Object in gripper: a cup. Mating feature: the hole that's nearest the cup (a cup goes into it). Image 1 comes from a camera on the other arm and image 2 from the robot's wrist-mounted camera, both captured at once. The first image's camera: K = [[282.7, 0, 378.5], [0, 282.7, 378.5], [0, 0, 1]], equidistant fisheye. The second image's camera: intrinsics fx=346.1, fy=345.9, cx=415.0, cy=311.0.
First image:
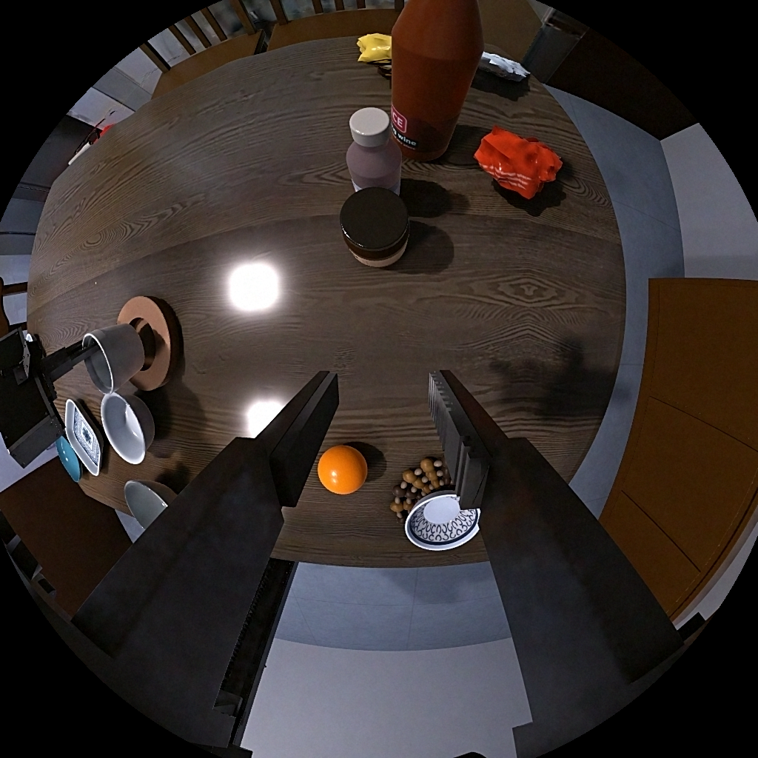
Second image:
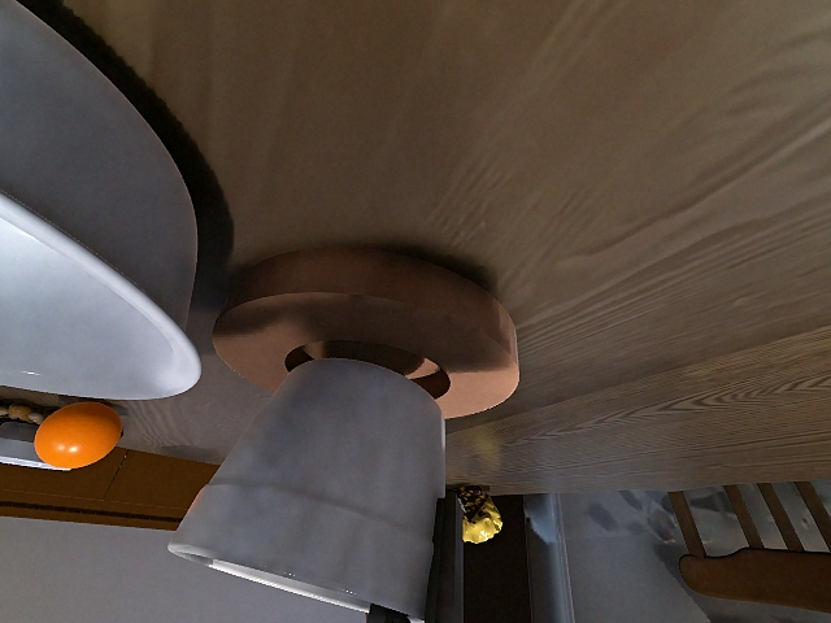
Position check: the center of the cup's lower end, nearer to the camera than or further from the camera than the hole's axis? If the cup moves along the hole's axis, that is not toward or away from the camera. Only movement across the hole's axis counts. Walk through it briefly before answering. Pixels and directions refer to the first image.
The first image: leading end at [131, 346], hole at [139, 344]
The second image: leading end at [365, 404], hole at [368, 379]
Let g be the gap along the axis, d the offset away from the first image's camera, and s the offset downward in the first image
s ≈ 0.6 mm
In the first image it looks 13.1 mm out along the axis: 0.77 g + 0.63 d = 13.1
In the second image it looks 10.8 mm out along the axis: 0.94 g - 0.34 d - 0.1 s = 10.8
Solving: g = 13.2 mm, d = 4.6 mm
Answer: Further
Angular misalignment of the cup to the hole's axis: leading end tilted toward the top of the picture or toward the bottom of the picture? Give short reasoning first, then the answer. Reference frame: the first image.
Leading end at [131, 346]
50 mm back along its center line: [104, 360]
If it were straight, that would be at [105, 353]
The difference has a component of 7.1 px toward the bottom of the picture
At about 0.77 px/mm, that's 7.1 / 0.77 = 9.2 mm
Its rear end leans asin(9.2 / 50) = 11° that way, so its leading end points toward the top of the picture
Answer: Up
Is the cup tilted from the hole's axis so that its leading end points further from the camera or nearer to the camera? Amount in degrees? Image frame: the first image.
7° nearer
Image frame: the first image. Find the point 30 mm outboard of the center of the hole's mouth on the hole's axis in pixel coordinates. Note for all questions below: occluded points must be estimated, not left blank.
[124, 347]
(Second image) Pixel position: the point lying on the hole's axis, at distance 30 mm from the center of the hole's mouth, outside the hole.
[357, 445]
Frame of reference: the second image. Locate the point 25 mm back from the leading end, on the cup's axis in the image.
[347, 460]
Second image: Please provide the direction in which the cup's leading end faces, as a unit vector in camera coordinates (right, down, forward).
[0.20, -0.71, 0.68]
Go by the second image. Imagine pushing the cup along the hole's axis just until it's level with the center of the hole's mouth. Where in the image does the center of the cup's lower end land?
[370, 376]
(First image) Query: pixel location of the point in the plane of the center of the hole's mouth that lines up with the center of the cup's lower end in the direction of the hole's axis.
[137, 345]
